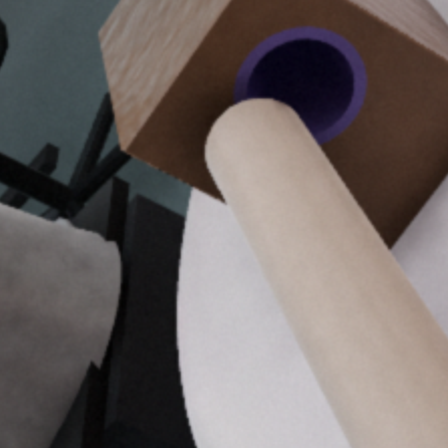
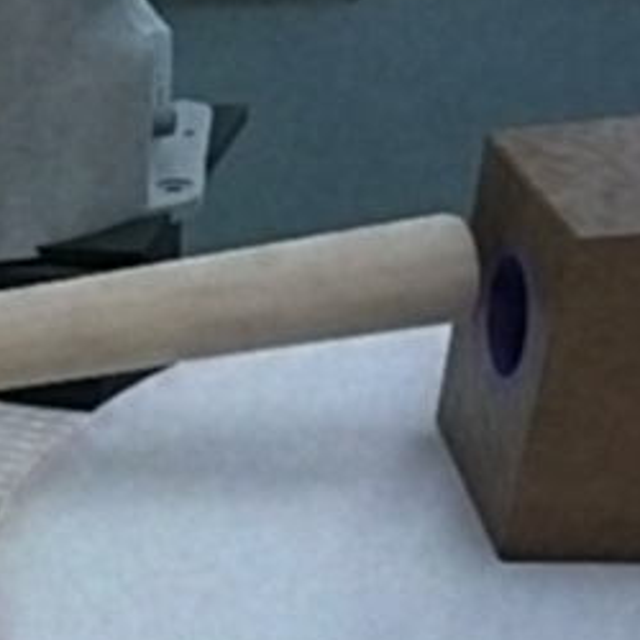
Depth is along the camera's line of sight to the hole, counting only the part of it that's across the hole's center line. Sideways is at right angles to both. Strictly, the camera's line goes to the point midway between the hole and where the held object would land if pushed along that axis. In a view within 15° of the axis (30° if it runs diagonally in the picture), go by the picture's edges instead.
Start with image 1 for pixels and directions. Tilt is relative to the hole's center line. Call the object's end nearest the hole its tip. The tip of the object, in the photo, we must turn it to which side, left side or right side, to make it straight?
right
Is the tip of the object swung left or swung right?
It's swung left.
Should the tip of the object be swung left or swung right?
It should be swung right.
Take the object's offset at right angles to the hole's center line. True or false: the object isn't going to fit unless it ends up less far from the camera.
True
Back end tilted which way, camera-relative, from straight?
Away from the camera.
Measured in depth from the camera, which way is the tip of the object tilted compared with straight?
Toward the camera
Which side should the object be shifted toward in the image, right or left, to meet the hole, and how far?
Right, 10.0 mm
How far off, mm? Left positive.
10.0 mm
